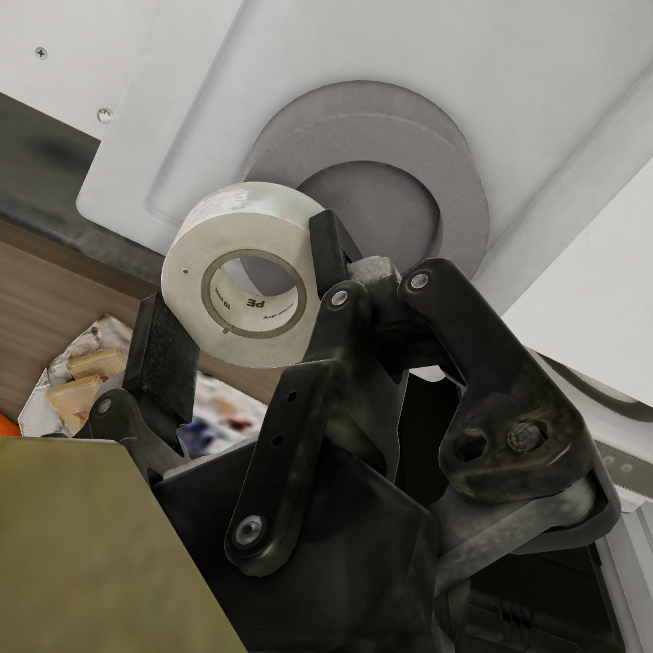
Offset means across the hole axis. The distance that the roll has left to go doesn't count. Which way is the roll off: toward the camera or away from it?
Toward the camera, 5.7 mm.
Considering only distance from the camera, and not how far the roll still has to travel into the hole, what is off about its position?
It is too close to the camera
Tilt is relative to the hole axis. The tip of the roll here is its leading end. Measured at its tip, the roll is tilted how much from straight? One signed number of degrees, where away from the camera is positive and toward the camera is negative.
+3°
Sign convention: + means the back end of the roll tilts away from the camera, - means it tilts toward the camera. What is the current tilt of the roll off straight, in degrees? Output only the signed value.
-3
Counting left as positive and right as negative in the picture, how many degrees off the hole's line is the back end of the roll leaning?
3°
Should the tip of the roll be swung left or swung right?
It should be swung left.
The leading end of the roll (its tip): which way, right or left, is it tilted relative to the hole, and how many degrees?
Right, 3°
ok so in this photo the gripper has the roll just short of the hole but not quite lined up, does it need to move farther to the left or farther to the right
farther to the right
